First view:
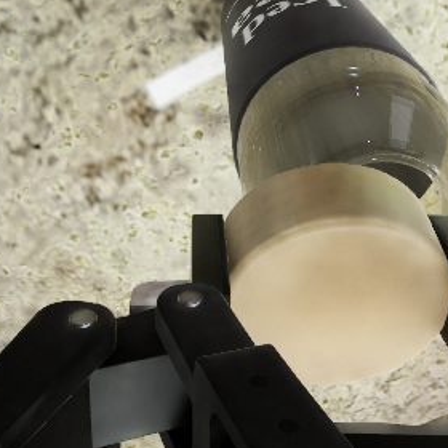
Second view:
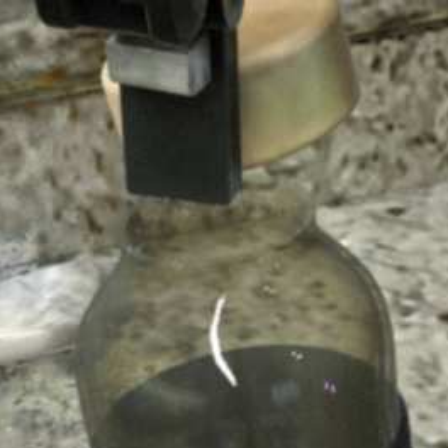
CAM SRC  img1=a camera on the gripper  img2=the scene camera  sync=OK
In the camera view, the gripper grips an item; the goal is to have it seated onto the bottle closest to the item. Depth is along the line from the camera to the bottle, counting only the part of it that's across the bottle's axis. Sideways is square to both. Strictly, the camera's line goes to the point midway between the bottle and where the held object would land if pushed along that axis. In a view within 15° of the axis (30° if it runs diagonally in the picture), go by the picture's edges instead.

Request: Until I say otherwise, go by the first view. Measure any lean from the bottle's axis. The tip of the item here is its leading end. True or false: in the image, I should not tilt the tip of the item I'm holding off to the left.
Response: False

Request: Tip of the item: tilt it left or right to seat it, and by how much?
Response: Left by 3°

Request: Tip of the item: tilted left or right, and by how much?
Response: Right by 3°

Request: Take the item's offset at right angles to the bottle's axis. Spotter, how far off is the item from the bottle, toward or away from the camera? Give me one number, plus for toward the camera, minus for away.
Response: +8.6 mm

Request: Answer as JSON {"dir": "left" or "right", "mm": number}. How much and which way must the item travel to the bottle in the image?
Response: {"dir": "right", "mm": 14.3}

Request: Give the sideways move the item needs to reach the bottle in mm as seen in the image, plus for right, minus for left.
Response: +14.3 mm

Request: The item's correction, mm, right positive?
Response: 14.3 mm

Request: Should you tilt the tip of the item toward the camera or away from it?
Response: away

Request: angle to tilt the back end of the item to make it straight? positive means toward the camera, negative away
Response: +9°
